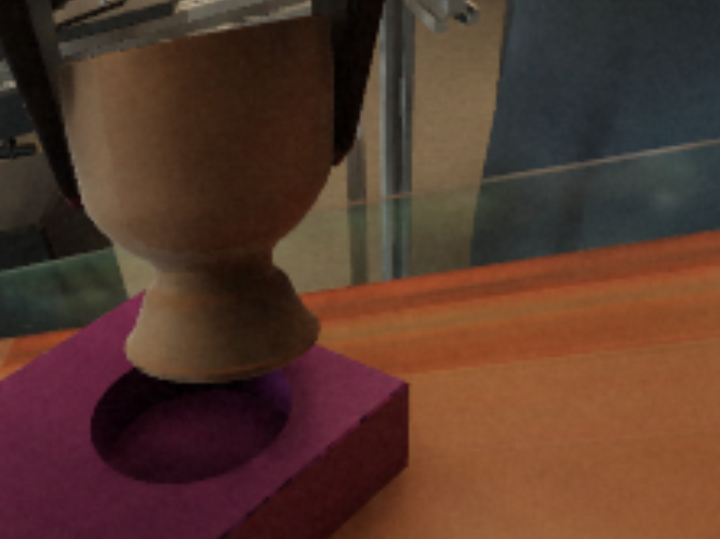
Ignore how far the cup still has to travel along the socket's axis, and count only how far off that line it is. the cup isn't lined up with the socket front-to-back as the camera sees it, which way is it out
back, away from the camera
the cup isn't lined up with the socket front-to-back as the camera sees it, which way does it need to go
forward, toward the camera
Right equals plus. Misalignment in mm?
10 mm
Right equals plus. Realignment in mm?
-10 mm
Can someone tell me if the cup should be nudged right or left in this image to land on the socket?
It should be nudged left.
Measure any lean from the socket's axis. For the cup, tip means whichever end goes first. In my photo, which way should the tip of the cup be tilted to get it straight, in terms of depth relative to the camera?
Away from the camera
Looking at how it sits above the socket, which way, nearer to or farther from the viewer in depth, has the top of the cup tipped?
Away from the viewer
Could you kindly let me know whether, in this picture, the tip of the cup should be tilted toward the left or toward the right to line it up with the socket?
The tip should be tilted toward the right.
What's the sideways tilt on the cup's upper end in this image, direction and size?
Right, 6°
